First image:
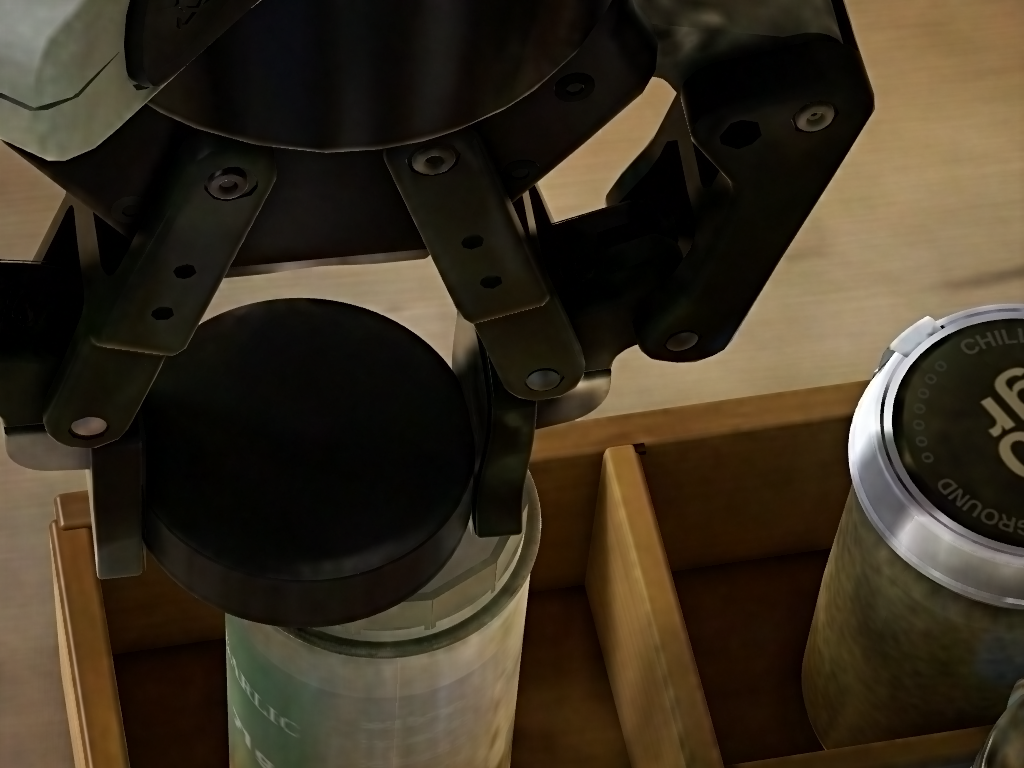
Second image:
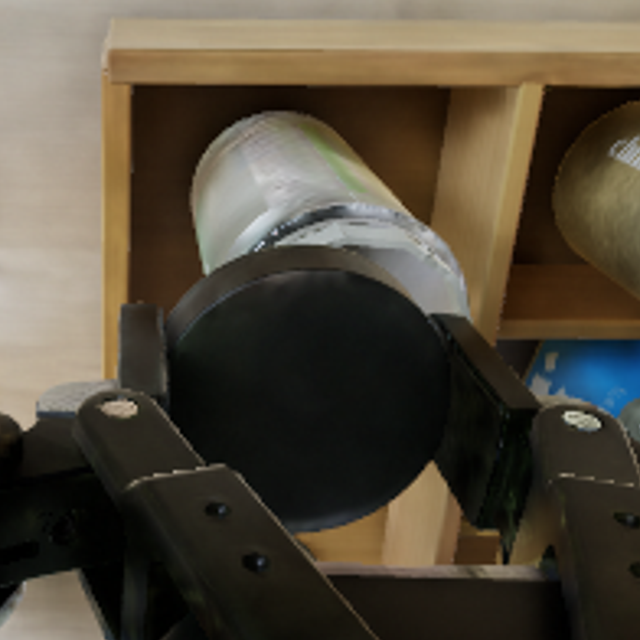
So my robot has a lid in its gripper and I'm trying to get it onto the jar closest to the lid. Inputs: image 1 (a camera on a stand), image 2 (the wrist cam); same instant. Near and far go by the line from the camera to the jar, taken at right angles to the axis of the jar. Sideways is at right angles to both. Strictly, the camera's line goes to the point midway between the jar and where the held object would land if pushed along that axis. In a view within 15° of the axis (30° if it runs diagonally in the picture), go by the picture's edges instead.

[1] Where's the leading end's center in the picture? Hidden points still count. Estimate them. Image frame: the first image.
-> (301, 482)
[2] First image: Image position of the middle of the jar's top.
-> (380, 478)
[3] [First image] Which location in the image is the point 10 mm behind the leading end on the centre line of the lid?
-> (303, 442)
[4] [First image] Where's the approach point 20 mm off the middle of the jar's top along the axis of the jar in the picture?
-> (382, 401)
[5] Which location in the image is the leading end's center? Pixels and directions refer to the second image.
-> (290, 378)
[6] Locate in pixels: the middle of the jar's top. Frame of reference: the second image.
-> (353, 351)
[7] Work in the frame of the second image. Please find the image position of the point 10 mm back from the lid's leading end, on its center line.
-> (301, 405)
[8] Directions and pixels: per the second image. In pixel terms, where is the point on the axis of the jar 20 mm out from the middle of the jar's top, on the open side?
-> (380, 404)
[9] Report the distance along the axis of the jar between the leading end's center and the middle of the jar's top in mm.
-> 6.0 mm
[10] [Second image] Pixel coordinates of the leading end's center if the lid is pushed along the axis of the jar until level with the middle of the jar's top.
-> (285, 363)
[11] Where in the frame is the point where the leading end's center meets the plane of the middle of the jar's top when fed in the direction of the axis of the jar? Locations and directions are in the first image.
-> (301, 504)
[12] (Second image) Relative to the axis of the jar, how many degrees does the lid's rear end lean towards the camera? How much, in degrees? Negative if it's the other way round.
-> 0.2
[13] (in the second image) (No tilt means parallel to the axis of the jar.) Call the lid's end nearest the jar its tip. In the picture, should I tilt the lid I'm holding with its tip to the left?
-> No
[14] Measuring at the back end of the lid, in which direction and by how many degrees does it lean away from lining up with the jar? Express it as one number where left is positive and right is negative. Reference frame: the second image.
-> -1.6°
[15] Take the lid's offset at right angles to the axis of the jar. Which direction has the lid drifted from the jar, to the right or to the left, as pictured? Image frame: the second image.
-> It has drifted to the left.
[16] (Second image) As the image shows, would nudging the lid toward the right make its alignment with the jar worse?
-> No
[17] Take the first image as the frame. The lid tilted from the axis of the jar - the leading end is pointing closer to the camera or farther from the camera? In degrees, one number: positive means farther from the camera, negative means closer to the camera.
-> -1.1
